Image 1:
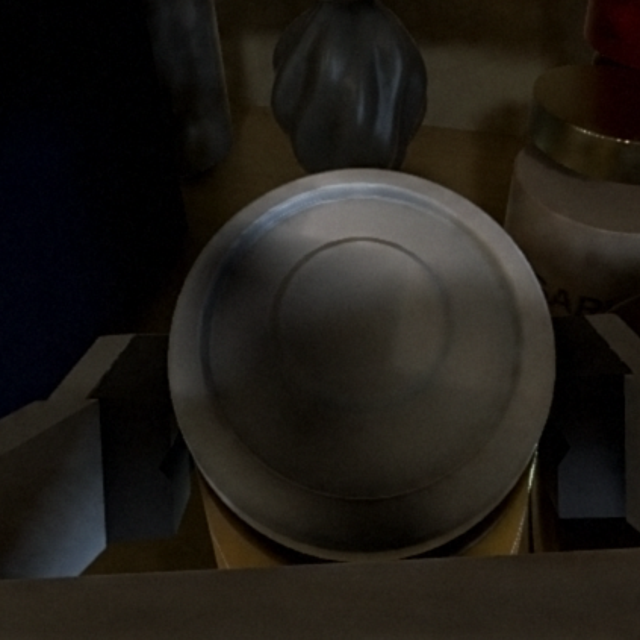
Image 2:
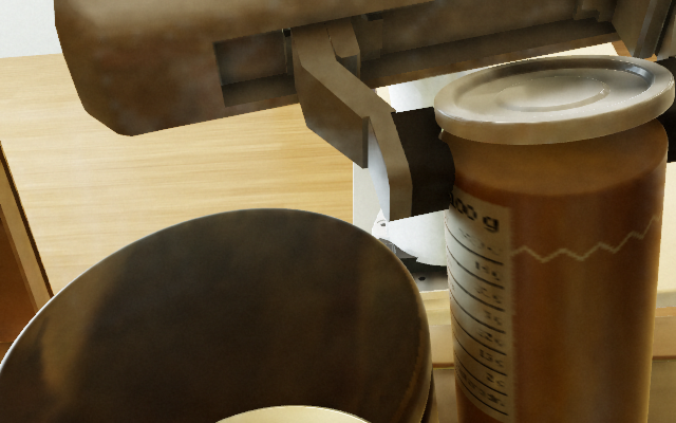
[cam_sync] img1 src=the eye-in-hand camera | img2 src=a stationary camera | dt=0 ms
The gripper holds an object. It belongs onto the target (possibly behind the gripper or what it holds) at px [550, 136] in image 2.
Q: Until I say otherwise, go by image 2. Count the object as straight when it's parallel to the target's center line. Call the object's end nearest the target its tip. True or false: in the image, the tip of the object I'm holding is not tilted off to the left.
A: True
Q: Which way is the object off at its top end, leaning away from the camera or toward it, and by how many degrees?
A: Away from the camera, 10°
